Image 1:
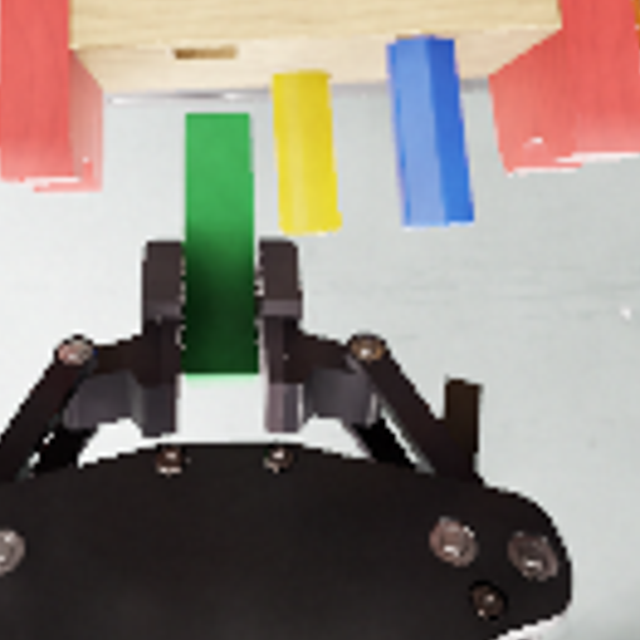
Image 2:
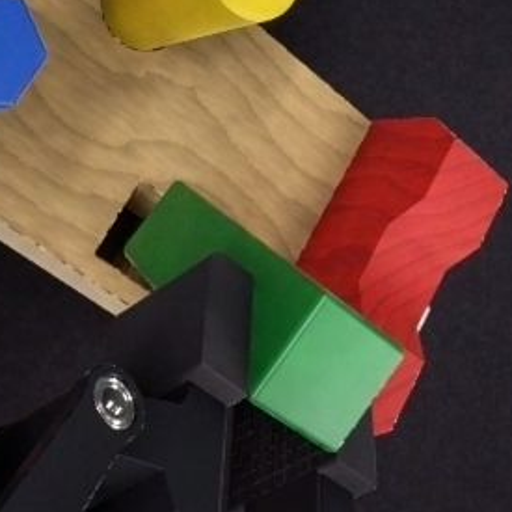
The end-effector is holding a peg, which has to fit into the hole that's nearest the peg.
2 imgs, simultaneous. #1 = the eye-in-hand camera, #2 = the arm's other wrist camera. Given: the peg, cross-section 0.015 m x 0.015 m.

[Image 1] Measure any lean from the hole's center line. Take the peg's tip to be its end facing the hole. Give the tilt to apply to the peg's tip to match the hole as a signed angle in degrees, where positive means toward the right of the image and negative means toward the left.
-2°
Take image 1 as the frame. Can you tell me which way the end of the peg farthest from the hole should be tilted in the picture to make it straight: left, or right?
Right
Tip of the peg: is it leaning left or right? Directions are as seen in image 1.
Right.
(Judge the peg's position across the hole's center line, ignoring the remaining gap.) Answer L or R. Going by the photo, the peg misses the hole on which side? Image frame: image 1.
R
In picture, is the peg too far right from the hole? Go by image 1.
Yes
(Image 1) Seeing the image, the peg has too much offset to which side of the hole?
The right
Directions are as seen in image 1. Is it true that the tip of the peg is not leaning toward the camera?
Yes
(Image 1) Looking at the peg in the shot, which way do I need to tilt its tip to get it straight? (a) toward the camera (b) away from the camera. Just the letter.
a
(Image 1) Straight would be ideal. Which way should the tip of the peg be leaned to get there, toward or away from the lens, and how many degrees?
Toward the lens, 14°
